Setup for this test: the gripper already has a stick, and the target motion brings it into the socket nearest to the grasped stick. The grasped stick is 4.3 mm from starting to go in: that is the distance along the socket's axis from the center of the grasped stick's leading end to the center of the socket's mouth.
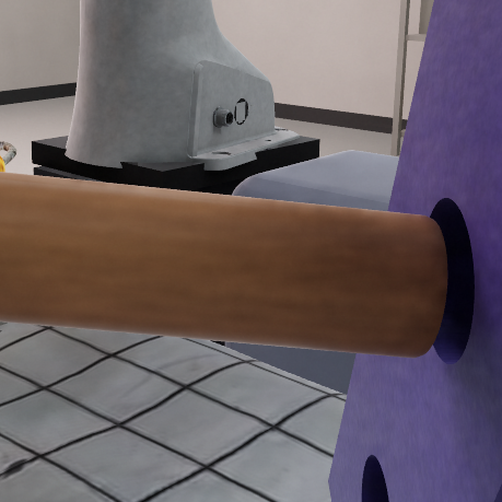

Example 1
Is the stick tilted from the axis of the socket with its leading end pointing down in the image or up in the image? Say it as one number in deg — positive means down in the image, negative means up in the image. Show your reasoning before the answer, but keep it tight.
Leading end at (424, 286)
50 mm back along its center line: (133, 259)
If it were straight, that would be at (132, 288)
The difference has a component of 29.3 px up in the image
At about 5.98 px/mm, that's 29.3 / 5.98 = 4.9 mm
Its back end leans asin(4.9 / 50) = 6° that way, so its leading end points down in the image
Final answer: 6
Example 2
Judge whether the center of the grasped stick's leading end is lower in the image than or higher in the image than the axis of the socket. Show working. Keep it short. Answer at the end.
Leading end at (424, 286), socket at (445, 280)
Gap along the axis ≈ 4.3 mm
Pushed straight in, it lands at (449, 286)
Its miss has a component of 6.2 px down in the image
Scale that way ≈ 5.81 px/mm
Offset = 6.2 / 5.81 = 1.1 mm
Final answer: Lower
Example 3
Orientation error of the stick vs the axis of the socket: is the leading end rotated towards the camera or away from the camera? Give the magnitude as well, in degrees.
3 degrees away
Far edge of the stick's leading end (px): (401, 286)
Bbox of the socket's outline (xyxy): [422, 198, 474, 364]
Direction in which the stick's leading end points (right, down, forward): [0.99, 0.10, 0.09]
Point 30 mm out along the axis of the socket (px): (274, 281)
